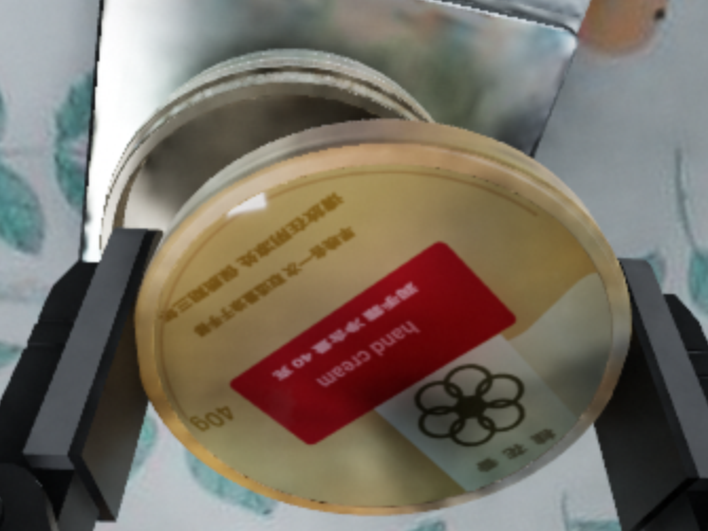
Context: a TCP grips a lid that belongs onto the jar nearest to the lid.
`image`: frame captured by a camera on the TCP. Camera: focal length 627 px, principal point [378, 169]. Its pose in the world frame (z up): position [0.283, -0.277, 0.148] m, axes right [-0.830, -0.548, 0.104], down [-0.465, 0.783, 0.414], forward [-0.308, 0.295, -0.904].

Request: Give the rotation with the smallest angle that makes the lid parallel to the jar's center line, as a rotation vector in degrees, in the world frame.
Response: [5, -2, 0]
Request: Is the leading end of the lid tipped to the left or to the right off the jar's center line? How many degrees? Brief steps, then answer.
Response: Leading end at [382, 331]
10 mm back along its center line: [385, 379]
If it were straight, that would be at [390, 375]
The difference has a component of 5.3 px to the left
At about 6.8 px/mm, that's 5.3 / 6.8 = 0.8 mm
Its rear end leans asin(0.8 / 10) = 5° that way, so its leading end points to the right
Answer: right, 5°
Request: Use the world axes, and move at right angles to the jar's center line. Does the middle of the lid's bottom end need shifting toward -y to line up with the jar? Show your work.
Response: Move to the right ≈ -14.7 mm, along [-0.82, -0.57, 0.00]
Move further from the camera ≈ 0.4 mm, along [-0.57, 0.82, 0.00]
y: -14.7 × -0.57 + 0.4 × 0.82 = 8.7 mm
Answer: no
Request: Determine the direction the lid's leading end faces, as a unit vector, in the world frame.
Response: [-0.03, -0.09, -1.00]
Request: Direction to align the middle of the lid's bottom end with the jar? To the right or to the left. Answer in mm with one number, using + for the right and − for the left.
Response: -14.7
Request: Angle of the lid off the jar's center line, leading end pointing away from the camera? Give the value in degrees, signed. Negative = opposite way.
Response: -3
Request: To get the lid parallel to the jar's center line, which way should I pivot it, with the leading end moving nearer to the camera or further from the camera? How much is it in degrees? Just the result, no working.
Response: further, 3°
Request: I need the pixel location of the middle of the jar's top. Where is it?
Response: [293, 261]
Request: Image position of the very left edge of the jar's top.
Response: [101, 276]
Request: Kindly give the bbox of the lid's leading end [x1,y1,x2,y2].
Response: [146, 118, 615, 481]
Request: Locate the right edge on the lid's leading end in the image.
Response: [613, 323]
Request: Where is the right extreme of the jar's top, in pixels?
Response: [477, 246]
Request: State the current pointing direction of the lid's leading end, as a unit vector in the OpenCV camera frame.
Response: [-0.03, -0.47, 0.88]
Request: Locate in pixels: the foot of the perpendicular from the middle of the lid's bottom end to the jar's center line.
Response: [291, 341]
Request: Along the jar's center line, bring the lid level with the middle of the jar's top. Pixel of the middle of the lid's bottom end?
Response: [369, 253]
